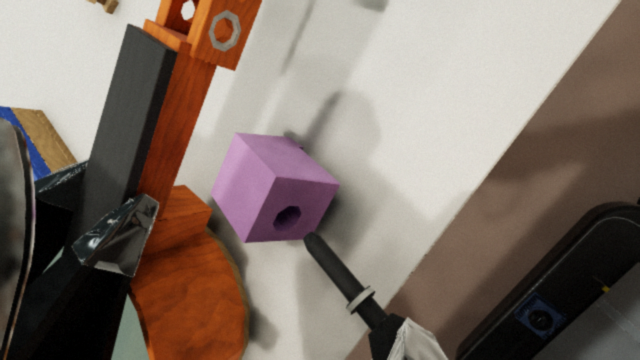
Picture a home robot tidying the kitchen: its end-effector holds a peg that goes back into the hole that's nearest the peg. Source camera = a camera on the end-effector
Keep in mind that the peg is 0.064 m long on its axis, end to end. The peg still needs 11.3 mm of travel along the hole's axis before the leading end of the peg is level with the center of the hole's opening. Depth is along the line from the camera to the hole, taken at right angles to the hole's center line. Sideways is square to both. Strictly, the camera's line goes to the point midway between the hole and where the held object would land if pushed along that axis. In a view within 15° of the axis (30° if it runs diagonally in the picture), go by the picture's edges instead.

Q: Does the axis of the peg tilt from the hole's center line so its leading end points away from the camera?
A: no
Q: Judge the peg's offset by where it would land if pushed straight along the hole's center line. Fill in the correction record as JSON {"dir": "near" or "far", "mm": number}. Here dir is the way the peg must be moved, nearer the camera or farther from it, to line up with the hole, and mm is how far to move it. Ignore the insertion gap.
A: {"dir": "near", "mm": 1.7}
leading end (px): [307, 235]
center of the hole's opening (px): [287, 218]
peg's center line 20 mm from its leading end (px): [341, 276]
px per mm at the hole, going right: 2.5
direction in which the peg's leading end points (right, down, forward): [-0.62, -0.66, 0.43]
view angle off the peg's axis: 70°
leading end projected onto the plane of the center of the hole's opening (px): [292, 218]
